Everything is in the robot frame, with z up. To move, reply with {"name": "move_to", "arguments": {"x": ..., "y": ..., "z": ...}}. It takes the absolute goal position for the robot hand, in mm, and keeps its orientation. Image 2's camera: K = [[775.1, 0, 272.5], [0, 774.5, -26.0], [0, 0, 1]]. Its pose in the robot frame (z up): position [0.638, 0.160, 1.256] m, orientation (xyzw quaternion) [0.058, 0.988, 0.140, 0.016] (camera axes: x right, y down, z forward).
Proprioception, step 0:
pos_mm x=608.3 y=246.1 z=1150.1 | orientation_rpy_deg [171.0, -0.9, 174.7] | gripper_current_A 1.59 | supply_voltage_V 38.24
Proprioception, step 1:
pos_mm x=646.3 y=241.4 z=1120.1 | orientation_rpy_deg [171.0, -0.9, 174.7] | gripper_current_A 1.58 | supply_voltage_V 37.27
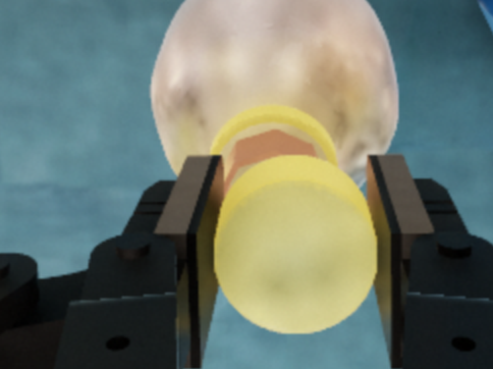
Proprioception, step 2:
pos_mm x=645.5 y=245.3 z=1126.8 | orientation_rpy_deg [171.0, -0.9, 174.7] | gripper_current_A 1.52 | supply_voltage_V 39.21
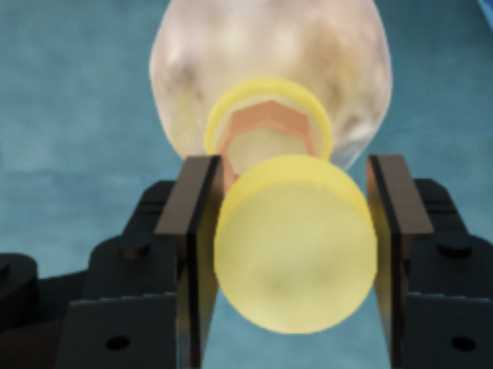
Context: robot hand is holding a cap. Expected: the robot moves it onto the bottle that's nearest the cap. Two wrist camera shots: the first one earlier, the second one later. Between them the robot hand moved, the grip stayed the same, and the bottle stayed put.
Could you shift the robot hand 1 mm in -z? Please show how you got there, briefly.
Now at x=645.5 y=245.3 z=1126.8
Move by x=0.0 y=0.0 z=-1.0
x: 645.5 + 0.0 = 645.5
y: 245.3 + 0.0 = 245.3
z: 1126.8 - 1.0 = 1125.8
=> {"name": "move_to", "arguments": {"x": 645.5, "y": 245.3, "z": 1125.8}}
